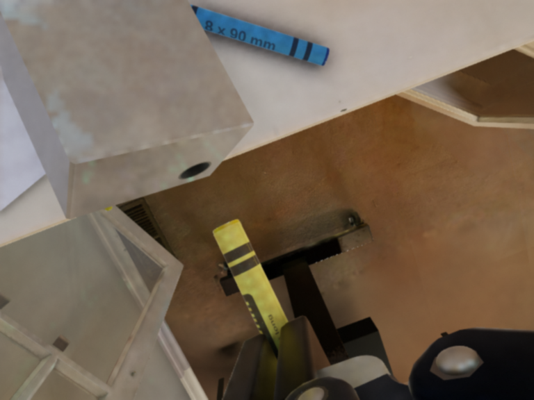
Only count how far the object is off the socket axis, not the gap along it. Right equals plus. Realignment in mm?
-0.6 mm

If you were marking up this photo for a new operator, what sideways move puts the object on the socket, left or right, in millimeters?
Left, 0.6 mm

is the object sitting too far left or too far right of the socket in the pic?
too far right

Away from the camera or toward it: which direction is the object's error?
Toward the camera.

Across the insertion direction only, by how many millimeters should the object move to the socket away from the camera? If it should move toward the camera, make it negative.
+4.0 mm
